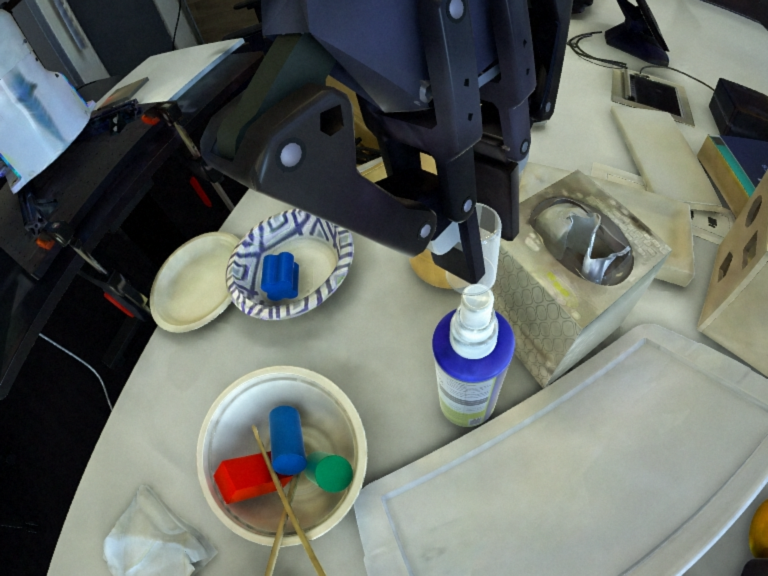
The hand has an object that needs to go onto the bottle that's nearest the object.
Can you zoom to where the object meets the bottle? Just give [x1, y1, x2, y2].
[420, 230, 520, 330]
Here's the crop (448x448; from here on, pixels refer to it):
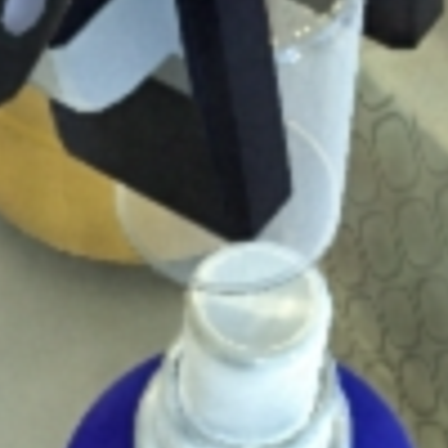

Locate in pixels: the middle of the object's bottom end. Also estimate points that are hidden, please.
(228, 196)

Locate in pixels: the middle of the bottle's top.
(257, 298)

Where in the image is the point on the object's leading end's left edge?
(115, 189)

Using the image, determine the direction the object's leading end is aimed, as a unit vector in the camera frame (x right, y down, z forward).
[0.15, 0.50, 0.85]

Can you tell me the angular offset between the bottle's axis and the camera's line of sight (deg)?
31

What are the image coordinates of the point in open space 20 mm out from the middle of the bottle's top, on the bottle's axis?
(263, 196)

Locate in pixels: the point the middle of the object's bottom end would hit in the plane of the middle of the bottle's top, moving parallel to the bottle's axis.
(225, 287)

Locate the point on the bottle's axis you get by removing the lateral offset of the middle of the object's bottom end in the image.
(263, 208)

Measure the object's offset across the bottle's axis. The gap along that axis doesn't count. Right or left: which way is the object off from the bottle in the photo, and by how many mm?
Left, 3.6 mm

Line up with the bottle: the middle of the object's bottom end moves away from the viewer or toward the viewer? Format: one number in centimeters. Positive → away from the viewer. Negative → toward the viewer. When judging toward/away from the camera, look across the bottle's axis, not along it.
-0.13

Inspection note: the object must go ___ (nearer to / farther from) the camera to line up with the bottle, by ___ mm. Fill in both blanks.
Nearer to, 1.3 mm
